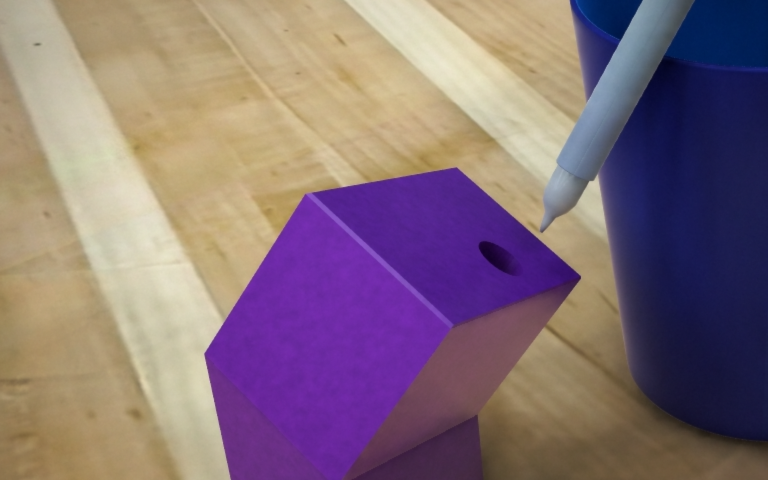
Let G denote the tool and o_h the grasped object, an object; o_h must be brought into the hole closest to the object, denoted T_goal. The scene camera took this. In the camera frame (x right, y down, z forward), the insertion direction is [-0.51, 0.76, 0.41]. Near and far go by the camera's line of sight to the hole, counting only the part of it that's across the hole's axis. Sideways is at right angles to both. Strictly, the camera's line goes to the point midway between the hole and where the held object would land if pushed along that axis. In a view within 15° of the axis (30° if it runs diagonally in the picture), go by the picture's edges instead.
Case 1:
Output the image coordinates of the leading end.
(541, 231)
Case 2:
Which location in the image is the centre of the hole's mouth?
(500, 258)
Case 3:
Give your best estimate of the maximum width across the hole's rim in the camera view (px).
53 px
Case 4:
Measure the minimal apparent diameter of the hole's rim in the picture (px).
20 px
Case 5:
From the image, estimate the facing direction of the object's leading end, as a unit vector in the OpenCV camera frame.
[-0.42, 0.83, 0.36]
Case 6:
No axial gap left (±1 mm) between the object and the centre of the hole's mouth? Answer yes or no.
No
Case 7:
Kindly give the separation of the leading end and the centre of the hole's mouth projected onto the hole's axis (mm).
7 mm
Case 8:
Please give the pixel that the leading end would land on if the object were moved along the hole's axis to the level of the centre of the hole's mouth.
(520, 259)
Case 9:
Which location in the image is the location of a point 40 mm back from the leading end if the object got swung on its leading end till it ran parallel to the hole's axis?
(664, 63)
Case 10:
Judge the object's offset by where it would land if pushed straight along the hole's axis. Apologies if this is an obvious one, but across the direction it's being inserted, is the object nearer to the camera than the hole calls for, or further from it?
further
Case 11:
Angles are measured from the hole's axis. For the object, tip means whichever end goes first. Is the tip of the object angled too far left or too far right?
Too far right
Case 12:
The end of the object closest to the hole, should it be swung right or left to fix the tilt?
It should be swung left.
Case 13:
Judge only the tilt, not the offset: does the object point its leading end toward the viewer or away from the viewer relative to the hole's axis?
Toward
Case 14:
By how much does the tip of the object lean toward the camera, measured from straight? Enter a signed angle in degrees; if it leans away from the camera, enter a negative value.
2°
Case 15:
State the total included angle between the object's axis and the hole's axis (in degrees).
7°
